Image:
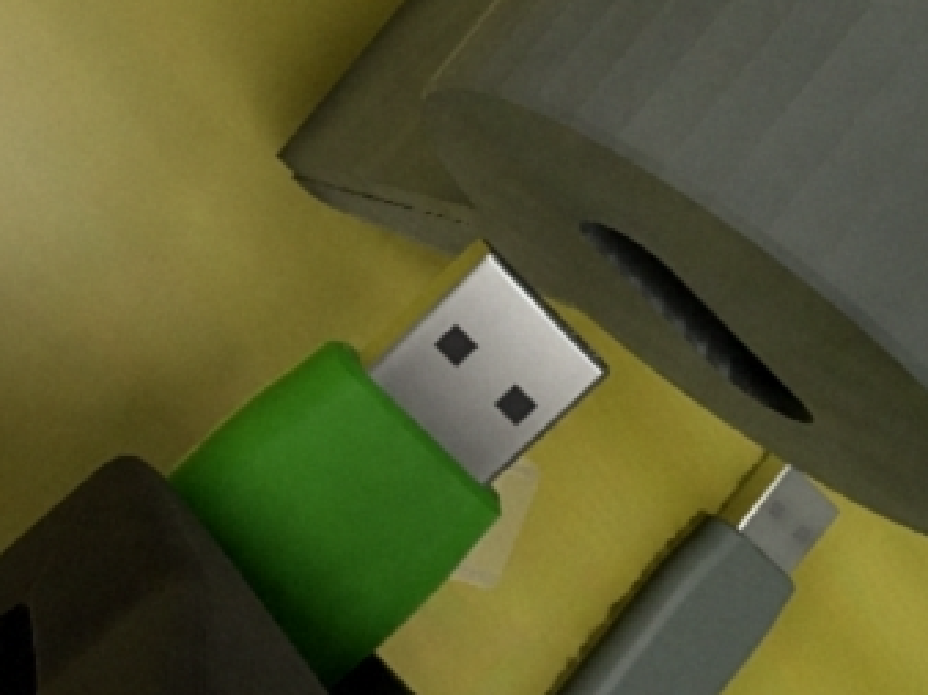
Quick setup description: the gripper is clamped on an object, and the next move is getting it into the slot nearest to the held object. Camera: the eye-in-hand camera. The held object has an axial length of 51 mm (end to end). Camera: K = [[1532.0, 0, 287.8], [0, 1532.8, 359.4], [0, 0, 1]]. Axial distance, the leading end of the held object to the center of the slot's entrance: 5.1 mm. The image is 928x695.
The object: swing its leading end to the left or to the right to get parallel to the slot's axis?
left
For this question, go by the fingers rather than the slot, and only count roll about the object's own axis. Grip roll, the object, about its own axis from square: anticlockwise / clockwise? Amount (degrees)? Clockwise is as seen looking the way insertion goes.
anticlockwise, 9 deg
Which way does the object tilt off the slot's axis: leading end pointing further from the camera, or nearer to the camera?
nearer
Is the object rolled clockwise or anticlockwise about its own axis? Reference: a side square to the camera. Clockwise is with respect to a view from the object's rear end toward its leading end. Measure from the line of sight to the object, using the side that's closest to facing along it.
clockwise
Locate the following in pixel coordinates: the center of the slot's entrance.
[696, 324]
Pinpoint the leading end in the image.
[547, 302]
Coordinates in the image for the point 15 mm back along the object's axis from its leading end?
[384, 456]
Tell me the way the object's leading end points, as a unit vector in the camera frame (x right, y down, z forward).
[0.71, -0.68, -0.17]
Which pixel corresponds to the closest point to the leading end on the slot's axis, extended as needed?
[648, 383]
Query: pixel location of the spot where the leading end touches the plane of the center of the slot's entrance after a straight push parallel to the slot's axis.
[595, 244]
